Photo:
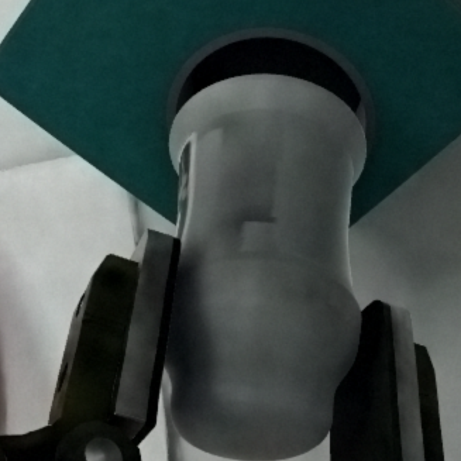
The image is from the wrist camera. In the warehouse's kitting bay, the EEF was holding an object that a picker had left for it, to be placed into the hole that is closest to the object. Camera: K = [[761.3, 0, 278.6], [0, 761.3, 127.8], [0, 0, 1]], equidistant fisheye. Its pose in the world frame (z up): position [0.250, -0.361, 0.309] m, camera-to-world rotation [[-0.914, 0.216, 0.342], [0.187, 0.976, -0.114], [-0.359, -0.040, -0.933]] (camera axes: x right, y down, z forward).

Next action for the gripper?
Tilt the object's back end 4° left and 13° to the near side, pivoting on its leading end. Then guide it straight in.
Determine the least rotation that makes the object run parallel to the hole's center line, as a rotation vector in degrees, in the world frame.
[14, -2, 3]
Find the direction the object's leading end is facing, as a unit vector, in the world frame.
[0.06, -0.76, -0.65]
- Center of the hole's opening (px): (269,125)
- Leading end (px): (267,147)
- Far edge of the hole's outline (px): (257,201)
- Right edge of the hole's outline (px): (363,140)
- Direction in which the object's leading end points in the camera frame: [0.03, -0.70, 0.72]
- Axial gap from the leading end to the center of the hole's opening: 10.2 mm
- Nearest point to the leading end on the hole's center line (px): (266,147)
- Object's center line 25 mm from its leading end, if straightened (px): (257,212)
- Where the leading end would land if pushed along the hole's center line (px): (271,124)
